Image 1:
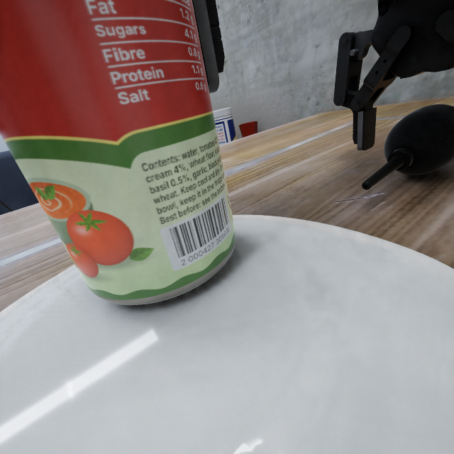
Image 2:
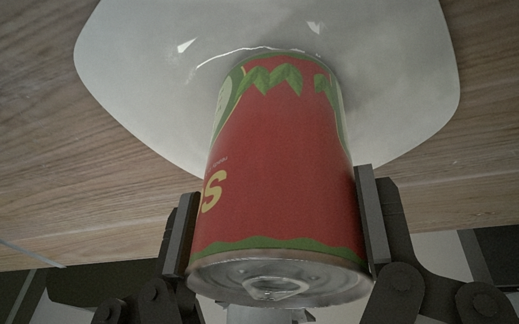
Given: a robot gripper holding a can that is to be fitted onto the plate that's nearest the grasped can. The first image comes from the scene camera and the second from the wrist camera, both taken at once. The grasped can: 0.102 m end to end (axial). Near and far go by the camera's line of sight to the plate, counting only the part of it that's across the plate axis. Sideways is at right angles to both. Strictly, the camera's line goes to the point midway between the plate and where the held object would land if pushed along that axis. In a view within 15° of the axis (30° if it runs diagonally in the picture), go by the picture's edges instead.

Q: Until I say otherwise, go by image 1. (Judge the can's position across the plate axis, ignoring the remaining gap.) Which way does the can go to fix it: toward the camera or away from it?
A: Toward the camera, 22.4 mm.
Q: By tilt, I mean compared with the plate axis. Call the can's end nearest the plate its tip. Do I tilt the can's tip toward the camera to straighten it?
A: Yes.
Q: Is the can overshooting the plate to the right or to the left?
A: right
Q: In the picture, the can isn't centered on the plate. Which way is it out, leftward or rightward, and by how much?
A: Rightward, 11.2 mm
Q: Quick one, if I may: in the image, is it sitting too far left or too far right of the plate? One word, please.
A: right
